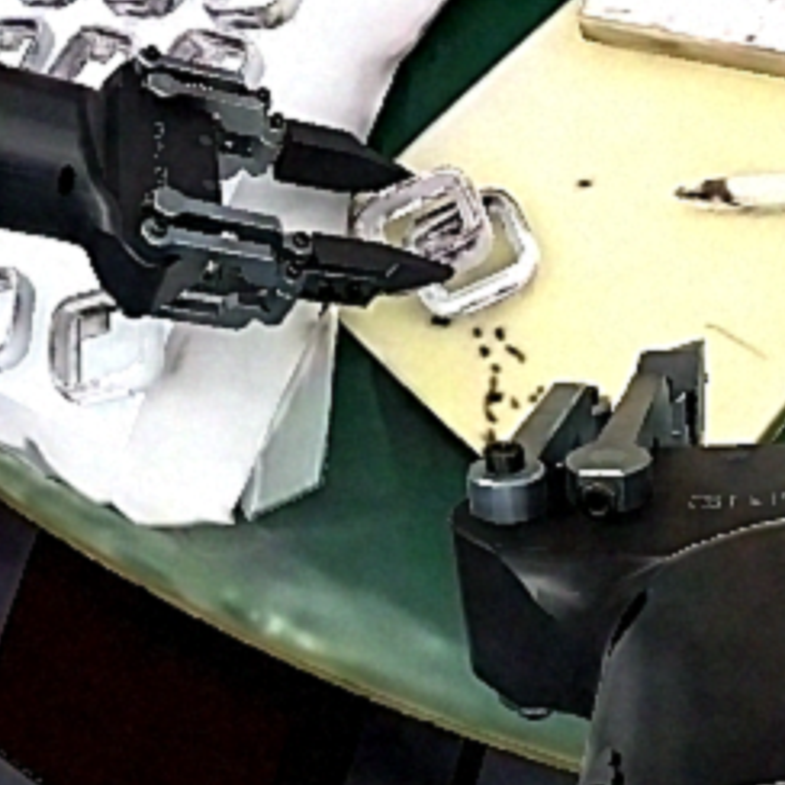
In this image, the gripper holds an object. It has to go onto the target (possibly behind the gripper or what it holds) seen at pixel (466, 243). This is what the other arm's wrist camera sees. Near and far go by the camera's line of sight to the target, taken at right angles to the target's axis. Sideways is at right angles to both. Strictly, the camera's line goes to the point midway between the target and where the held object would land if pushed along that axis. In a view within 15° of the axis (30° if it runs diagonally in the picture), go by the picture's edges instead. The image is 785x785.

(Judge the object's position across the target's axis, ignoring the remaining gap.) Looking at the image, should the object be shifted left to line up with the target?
No
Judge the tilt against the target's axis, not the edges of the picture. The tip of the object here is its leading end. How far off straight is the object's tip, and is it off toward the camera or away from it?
7°, toward the camera
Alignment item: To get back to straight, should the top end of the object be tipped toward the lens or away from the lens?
The top end should be tipped 7° toward the lens.
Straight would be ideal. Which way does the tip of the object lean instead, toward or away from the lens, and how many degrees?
Toward the lens, 7°
